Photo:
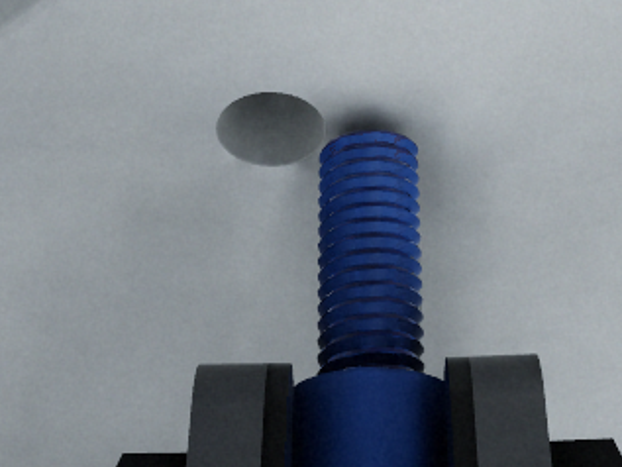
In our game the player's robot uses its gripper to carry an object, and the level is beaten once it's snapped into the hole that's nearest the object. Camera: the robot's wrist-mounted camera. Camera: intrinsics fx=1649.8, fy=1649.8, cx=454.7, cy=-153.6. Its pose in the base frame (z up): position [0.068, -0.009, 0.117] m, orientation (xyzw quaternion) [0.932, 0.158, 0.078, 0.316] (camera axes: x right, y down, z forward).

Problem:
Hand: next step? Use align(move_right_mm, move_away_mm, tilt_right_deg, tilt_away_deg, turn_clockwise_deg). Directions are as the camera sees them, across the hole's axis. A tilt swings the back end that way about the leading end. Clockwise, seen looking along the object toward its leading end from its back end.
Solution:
align(-8.2, 0.5, 0, -16, 0)
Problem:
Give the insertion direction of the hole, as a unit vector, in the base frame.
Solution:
[0.00, 0.00, -1.00]
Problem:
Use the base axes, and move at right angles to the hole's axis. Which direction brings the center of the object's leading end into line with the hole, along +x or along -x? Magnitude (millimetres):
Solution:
-x, 7.8 mm
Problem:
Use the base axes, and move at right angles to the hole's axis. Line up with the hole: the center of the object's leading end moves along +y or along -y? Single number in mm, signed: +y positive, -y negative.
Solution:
-2.8
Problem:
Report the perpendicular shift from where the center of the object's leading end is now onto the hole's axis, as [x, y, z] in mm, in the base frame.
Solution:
[-7.8, -2.8, 0.0]
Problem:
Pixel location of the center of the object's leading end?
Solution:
[368, 149]
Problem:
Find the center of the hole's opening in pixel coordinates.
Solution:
[270, 131]
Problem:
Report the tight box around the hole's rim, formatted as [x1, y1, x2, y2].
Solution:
[217, 94, 324, 166]
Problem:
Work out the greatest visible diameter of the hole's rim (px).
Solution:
107 px
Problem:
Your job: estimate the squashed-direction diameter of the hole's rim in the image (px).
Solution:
73 px
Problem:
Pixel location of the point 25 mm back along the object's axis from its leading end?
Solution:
[367, 455]
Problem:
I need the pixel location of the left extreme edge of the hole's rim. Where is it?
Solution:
[216, 130]
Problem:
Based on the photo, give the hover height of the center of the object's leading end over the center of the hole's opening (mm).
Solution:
2.3 mm
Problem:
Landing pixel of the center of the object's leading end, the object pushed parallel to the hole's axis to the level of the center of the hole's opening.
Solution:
[368, 128]
